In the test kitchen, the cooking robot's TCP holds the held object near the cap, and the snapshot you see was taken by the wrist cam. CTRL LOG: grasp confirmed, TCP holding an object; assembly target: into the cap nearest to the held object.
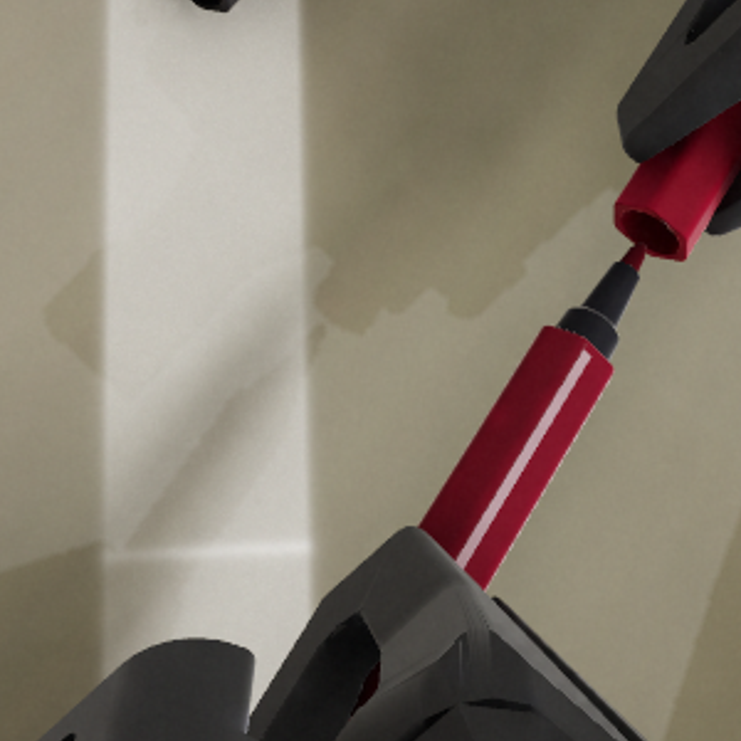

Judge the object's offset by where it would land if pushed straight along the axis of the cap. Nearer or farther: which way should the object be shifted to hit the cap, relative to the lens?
Farther
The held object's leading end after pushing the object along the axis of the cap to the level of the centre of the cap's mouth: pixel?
[652, 227]
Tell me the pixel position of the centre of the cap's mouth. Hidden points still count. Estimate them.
[649, 233]
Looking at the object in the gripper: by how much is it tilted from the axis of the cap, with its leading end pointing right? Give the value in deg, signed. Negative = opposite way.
-1
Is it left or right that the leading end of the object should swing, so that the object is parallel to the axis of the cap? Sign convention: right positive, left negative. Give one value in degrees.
+1
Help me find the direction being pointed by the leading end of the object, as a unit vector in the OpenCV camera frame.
[0.51, -0.69, 0.51]
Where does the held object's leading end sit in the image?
[643, 242]
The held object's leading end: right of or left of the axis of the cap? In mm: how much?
0.0 mm
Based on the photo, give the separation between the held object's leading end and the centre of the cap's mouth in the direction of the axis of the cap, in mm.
2.4
